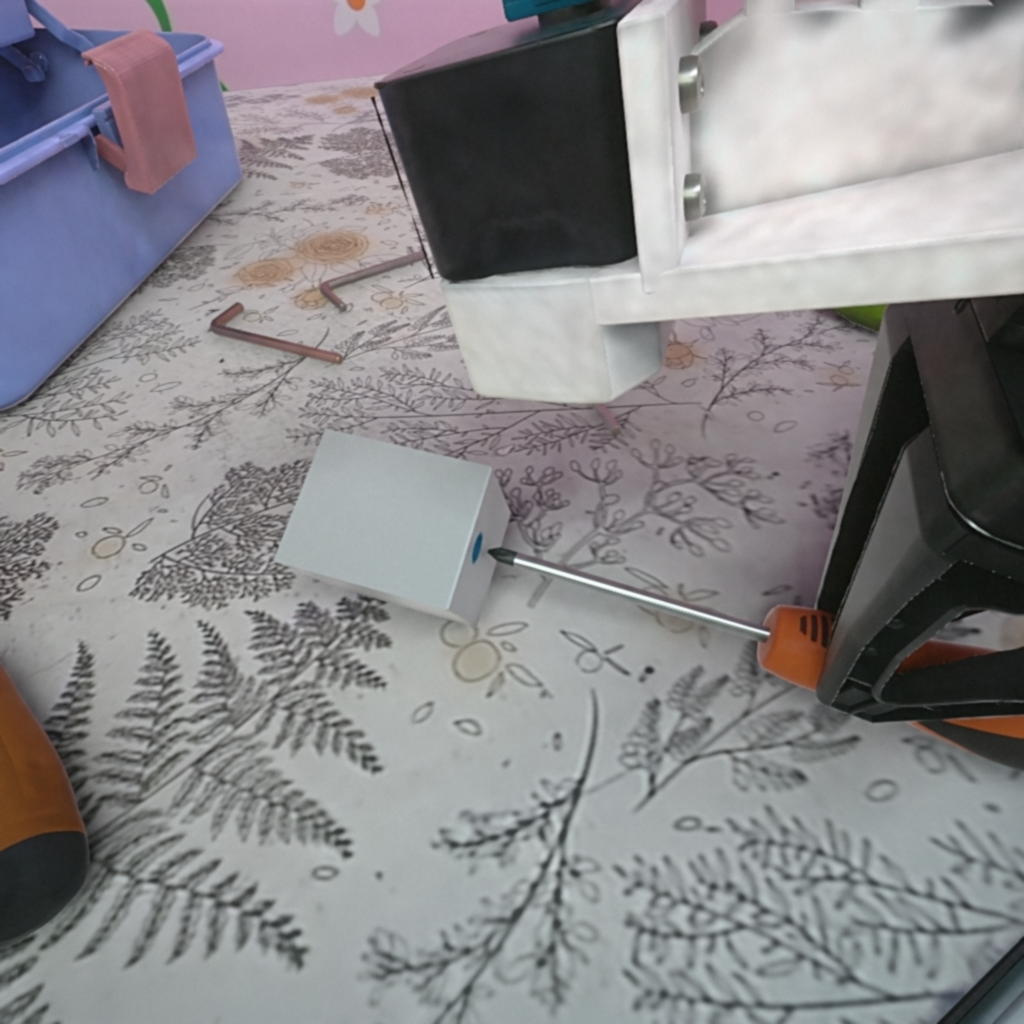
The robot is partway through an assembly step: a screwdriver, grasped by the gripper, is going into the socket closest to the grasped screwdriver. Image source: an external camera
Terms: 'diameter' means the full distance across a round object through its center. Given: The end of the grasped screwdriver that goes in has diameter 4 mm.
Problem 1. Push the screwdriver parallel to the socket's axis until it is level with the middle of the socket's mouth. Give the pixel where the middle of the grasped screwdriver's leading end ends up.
(486, 550)

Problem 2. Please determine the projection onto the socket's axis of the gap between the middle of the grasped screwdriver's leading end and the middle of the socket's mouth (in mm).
0.3

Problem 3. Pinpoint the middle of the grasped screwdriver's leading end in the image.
(487, 550)

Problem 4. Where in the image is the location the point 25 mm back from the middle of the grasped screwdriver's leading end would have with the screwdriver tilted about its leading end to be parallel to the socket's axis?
(581, 574)

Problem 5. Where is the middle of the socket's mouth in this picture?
(477, 547)

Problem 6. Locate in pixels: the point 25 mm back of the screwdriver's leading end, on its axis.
(580, 579)

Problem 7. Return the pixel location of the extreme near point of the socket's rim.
(474, 547)

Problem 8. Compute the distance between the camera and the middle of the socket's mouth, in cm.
14.5 cm

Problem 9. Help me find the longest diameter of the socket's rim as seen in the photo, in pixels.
27

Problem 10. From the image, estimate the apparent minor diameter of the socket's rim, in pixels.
6

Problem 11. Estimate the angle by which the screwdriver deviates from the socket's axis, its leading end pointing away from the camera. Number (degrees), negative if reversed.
-1.1

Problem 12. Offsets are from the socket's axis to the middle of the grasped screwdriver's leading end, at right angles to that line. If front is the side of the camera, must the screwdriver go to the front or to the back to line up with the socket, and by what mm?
To the front, 11.4 mm.

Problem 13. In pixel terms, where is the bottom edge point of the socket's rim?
(473, 561)
